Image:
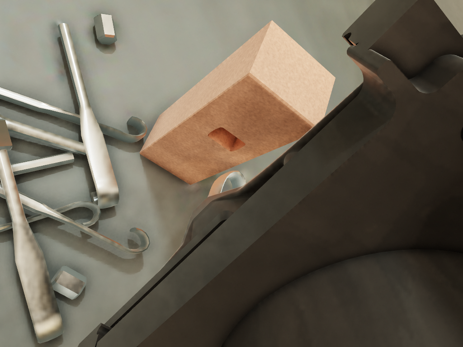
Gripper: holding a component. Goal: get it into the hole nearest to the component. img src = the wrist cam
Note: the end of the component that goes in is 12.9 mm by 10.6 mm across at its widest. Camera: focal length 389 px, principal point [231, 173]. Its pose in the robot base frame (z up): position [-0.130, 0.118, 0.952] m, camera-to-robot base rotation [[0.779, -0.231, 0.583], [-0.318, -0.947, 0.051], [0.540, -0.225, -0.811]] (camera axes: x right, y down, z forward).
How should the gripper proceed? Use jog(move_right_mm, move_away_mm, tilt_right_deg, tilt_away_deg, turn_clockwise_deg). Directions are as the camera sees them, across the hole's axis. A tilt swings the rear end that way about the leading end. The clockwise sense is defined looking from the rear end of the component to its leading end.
jog(-9.6, -17.2, 3, 3, 1)
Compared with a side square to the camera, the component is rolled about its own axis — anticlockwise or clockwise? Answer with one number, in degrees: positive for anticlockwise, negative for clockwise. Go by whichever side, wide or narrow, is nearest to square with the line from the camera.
-23.6
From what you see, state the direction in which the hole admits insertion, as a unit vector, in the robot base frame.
[0.71, 0.71, 0.00]
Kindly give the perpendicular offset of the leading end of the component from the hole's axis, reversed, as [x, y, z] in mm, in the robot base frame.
[-11.2, 11.2, 11.9]
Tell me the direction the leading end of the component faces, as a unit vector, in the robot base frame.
[0.75, 0.66, -0.03]
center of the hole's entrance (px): [226, 139]
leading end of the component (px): [235, 174]
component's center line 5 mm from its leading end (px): [231, 182]
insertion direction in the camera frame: [0.33, -0.83, 0.45]
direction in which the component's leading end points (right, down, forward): [0.36, -0.79, 0.50]
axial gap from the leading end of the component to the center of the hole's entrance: 5.5 mm
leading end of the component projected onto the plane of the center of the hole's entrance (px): [238, 164]
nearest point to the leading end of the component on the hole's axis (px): [222, 149]
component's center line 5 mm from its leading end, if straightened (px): [231, 183]
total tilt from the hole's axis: 4.2 deg
